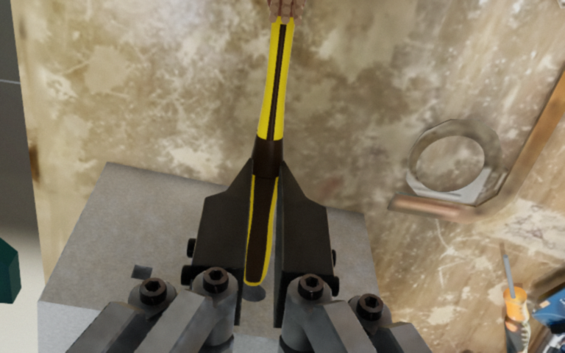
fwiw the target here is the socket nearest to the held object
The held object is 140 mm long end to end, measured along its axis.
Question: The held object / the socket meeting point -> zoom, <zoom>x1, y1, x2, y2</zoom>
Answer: <zoom>190, 210, 310, 330</zoom>
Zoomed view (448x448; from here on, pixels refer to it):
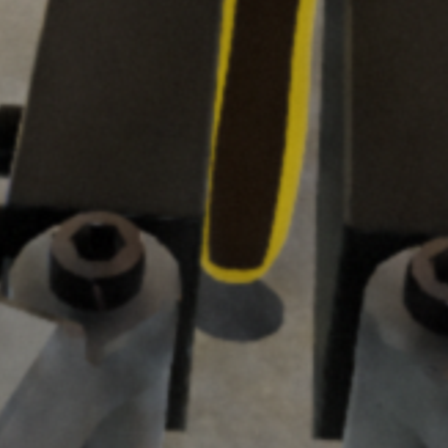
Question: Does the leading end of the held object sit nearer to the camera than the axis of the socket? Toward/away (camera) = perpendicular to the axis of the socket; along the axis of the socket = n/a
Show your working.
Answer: Leading end at (233, 273), socket at (230, 304)
Gap along the axis ≈ 1.3 mm
Pushed straight in, it lands at (230, 281)
Its miss has a component of 22.5 px further from the camera
Scale that way ≈ 6.65 px/mm
Offset = 22.5 / 6.65 = 3.4 mm
Final answer: no
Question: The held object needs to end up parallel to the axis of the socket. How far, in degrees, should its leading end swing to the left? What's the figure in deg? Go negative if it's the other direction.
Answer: 6
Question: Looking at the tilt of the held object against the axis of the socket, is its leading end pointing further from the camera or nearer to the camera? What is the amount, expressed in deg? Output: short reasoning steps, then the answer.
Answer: If it were straight, the held object would be seen about 44° from end-on
It's seen about 36° from end-on
Its rear end leans 44 - 36 = 8° nearer to the camera, so its leading end points further from the camera
Final answer: further, 8°
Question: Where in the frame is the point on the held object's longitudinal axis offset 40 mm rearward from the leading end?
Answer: (262, 31)
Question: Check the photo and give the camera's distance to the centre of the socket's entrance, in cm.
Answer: 22.3 cm
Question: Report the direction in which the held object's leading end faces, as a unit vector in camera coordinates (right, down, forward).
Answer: [-0.11, 0.73, 0.68]
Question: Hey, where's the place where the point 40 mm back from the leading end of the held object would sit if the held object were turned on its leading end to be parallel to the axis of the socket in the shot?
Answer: (319, 2)
